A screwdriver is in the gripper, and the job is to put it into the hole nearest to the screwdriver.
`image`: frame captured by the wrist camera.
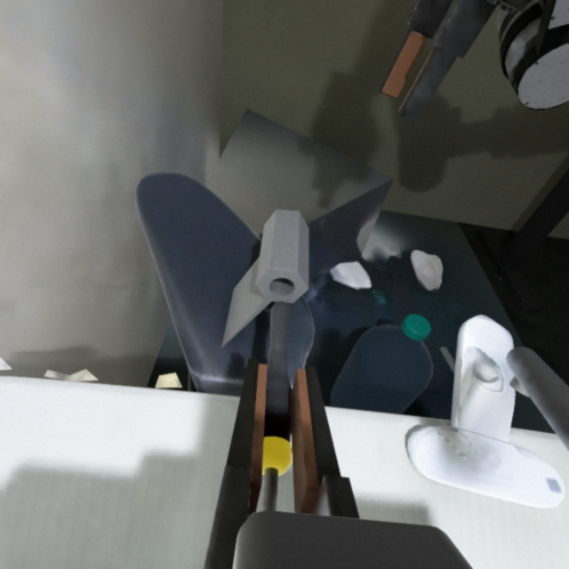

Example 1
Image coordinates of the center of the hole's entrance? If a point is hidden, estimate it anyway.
(282, 287)
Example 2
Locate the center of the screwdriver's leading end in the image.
(281, 305)
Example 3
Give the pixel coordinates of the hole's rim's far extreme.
(281, 295)
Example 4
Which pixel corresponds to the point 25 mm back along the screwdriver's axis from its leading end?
(278, 344)
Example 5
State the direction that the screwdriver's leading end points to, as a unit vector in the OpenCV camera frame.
[0.03, -0.62, 0.78]
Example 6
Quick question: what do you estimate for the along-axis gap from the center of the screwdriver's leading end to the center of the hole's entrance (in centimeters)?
1.21
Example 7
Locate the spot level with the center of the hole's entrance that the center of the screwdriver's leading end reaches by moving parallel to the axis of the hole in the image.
(282, 287)
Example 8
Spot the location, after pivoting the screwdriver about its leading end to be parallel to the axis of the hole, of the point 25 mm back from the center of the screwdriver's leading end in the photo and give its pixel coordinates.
(278, 348)
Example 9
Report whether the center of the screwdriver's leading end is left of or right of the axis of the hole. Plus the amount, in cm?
0.02 cm right
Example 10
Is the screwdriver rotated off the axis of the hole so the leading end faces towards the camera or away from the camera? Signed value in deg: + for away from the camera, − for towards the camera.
7
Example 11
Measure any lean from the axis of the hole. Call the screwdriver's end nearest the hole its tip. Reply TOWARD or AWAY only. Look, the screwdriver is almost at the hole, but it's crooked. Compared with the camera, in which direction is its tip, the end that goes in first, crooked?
AWAY
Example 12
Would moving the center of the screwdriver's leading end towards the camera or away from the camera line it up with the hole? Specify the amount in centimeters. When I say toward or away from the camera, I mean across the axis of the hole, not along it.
0.01 cm towards
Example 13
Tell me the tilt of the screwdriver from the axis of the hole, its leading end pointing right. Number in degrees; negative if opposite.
-1
